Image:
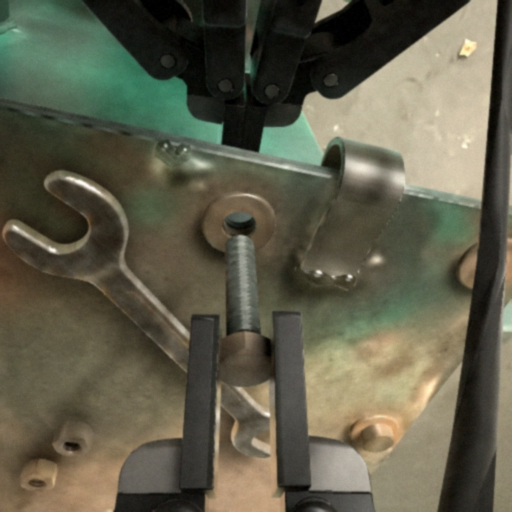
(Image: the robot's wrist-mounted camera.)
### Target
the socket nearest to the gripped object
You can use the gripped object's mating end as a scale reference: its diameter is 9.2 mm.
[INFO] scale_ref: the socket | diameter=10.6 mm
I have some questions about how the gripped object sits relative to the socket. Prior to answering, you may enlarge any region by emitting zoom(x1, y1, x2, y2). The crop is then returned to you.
zoom(140, 200, 300, 360)
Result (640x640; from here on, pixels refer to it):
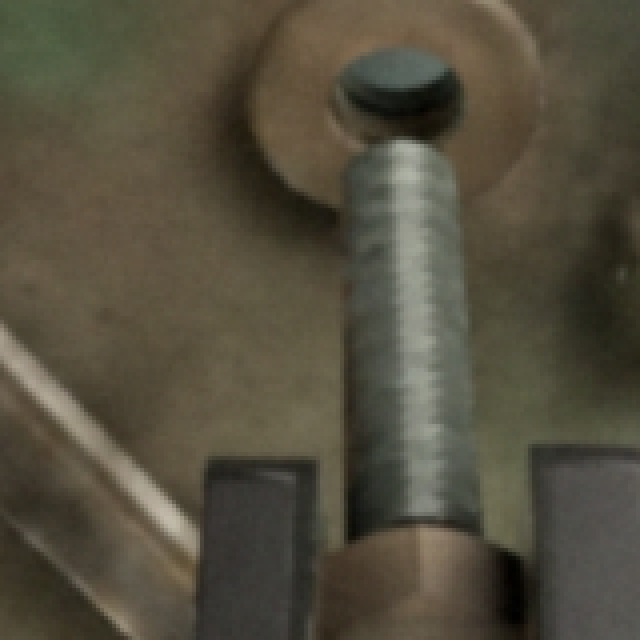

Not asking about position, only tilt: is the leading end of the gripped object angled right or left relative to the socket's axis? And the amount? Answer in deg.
right, 1 degree

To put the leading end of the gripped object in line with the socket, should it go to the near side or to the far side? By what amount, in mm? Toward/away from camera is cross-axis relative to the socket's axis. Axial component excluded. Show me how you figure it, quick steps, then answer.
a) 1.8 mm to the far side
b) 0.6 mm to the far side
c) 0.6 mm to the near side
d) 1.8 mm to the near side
Leading end at (398, 178), socket at (396, 105)
Gap along the axis ≈ 7.5 mm
Pushed straight in, it lands at (393, 123)
Its miss has a component of 18.3 px to the far side
Scale that way ≈ 10.24 px/mm
Offset = 18.3 / 10.24 = 1.8 mm
Answer: d

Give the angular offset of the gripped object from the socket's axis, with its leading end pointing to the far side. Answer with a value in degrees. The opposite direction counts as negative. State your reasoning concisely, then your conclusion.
If it were straight, the gripped object would be seen about 36° from end-on
It's seen about 41° from end-on
Its tail end leans 41 - 36 = 5° to the far side, so its leading end points to the near side
Answer: -5
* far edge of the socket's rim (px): (401, 161)
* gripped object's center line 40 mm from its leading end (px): (417, 598)
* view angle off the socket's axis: 34 degrees
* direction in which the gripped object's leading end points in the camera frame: [-0.05, -0.68, 0.73]
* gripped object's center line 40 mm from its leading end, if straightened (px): (430, 560)
